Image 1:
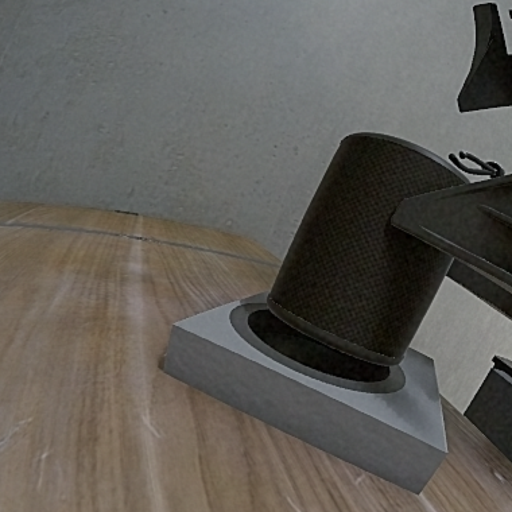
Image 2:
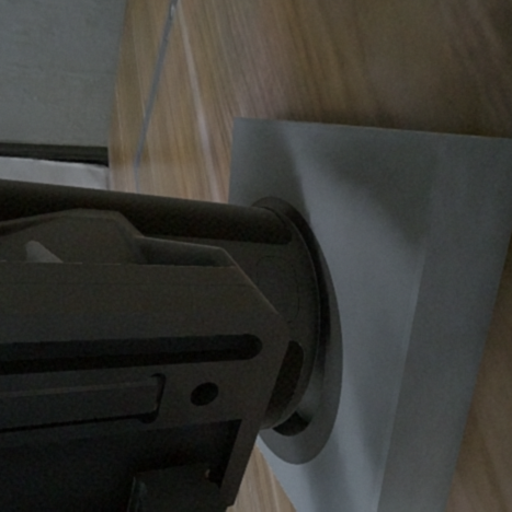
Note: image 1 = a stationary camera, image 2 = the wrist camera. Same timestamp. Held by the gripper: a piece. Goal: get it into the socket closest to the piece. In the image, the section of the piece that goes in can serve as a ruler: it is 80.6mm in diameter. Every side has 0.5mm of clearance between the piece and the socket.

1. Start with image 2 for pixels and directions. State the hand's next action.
Tilt the piece's tail end 5° down in the image and 4° away from the camera, pivoting on its leading end. Shift the piece 4.3 mm down in the image and 6.0 mm away from the camera. Then guide it straight in.
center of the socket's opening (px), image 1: (320, 340)
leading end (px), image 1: (332, 333)
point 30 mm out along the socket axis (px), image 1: (342, 290)
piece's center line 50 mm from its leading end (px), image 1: (372, 250)
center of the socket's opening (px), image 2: (269, 325)
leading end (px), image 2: (263, 314)
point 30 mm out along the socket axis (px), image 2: (195, 332)
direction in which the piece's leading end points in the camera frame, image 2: [0.93, 0.07, 0.37]
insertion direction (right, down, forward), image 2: [0.95, -0.04, 0.32]
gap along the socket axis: 4.8 mm
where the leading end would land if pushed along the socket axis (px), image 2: (274, 313)
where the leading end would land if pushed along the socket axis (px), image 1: (329, 340)
